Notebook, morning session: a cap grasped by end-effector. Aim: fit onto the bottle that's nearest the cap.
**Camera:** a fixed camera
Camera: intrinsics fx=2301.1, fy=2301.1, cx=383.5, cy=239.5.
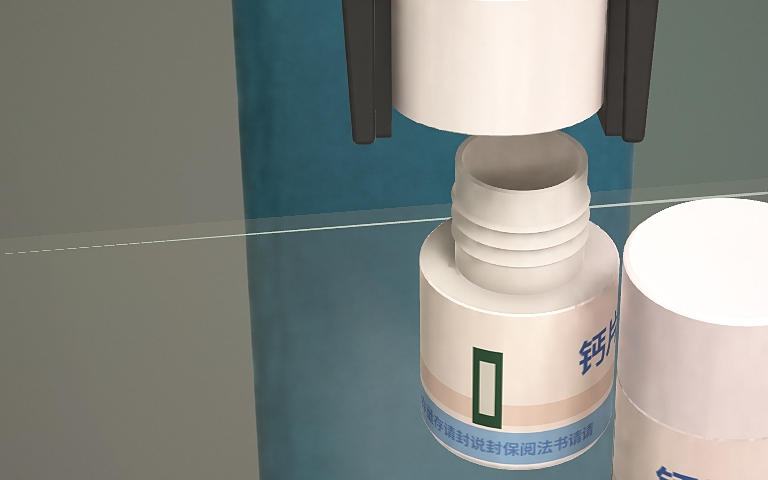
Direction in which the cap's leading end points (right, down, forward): [0.00, 0.91, 0.42]

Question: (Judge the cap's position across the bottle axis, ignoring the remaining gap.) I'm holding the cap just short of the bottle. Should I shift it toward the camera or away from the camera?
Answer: I should shift it away from the camera.

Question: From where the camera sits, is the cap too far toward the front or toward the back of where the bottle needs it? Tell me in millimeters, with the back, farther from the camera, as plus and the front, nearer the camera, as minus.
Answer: -11.4 mm
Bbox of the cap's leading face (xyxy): [388, 58, 603, 137]
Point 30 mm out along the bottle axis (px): (524, 23)

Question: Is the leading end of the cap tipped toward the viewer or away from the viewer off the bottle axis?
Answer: Toward

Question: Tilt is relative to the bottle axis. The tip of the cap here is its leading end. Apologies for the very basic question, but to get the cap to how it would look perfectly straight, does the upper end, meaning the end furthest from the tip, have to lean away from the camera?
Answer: No

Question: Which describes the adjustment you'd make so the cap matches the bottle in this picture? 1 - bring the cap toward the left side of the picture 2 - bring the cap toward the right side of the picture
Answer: 2
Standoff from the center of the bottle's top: 20.7 mm
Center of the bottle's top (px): (521, 158)
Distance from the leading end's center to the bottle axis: 12.5 mm
